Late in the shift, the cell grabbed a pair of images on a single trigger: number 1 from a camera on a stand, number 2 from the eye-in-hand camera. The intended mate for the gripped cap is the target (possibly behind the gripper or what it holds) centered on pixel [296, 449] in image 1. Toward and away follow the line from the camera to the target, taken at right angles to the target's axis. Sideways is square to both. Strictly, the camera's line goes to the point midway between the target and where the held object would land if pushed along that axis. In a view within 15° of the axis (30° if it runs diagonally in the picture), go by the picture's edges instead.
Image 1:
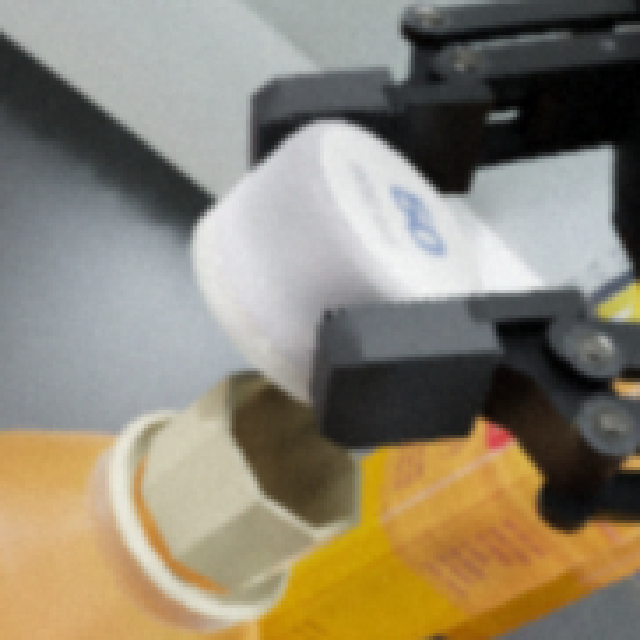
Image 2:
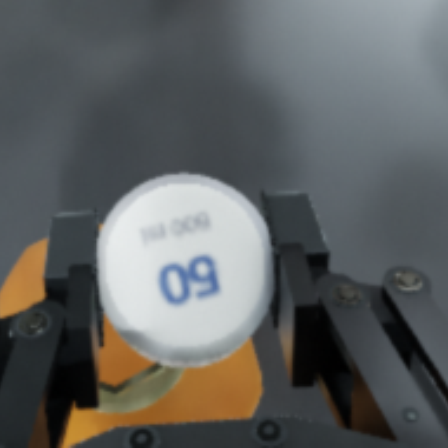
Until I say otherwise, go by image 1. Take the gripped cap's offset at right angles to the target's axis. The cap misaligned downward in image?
No

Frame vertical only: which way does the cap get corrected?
Toward the bottom
